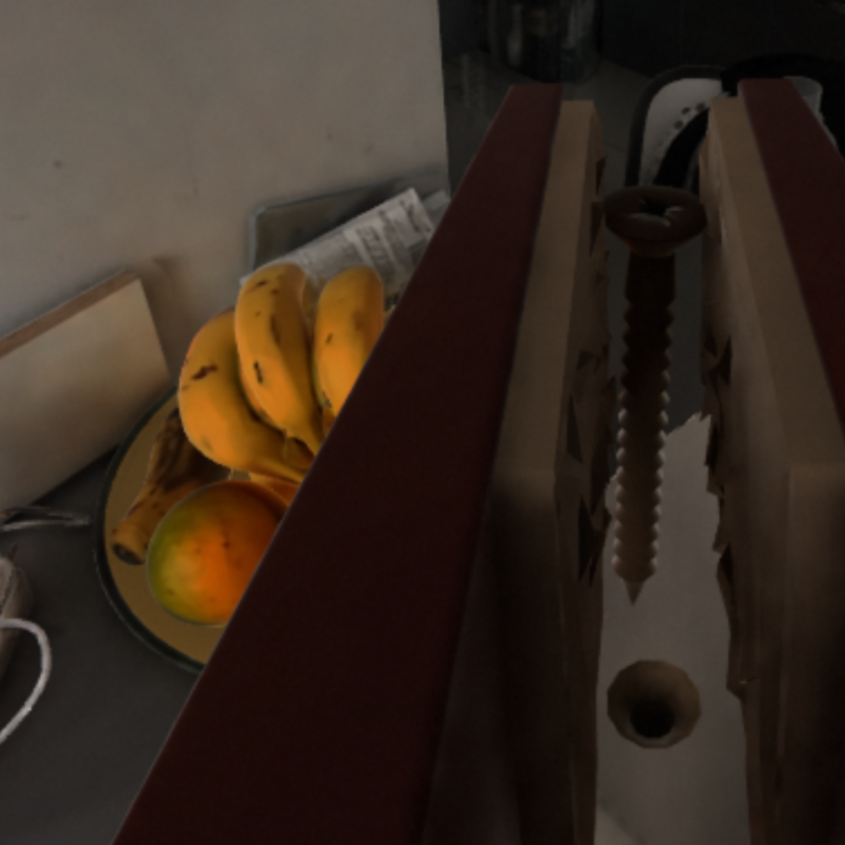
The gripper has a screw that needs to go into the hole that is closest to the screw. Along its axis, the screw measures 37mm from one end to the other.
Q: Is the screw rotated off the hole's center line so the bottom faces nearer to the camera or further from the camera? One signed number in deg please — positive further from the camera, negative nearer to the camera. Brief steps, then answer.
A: If it were straight, the screw would be seen about 37° from end-on
It's seen about 42° from end-on
Its top leans 42 - 37 = 5° further from the camera, so its bottom points nearer to the camera
So: -5
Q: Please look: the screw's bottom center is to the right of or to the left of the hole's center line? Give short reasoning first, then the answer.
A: Bottom at [632, 607], hole at [653, 702]
Gap along the axis ≈ 6.6 mm
Pushed straight in, it lands at [629, 656]
Its miss has a component of 28.0 px to the left
Scale that way ≈ 12.08 px/mm
Offset = 28.0 / 12.08 = 2.3 mm
So: left
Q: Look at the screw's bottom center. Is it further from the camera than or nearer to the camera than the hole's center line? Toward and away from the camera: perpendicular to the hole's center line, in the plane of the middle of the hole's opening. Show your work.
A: Bottom at [632, 607], hole at [653, 702]
Gap along the axis ≈ 6.6 mm
Pushed straight in, it lands at [629, 656]
Its miss has a component of 43.1 px further from the camera
Scale that way ≈ 11.1 px/mm
Offset = 43.1 / 11.1 = 3.9 mm
So: further
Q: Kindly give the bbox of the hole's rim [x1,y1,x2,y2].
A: [614, 666, 693, 740]
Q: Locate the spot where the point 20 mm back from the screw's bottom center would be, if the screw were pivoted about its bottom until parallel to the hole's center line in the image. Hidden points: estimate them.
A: [643, 427]
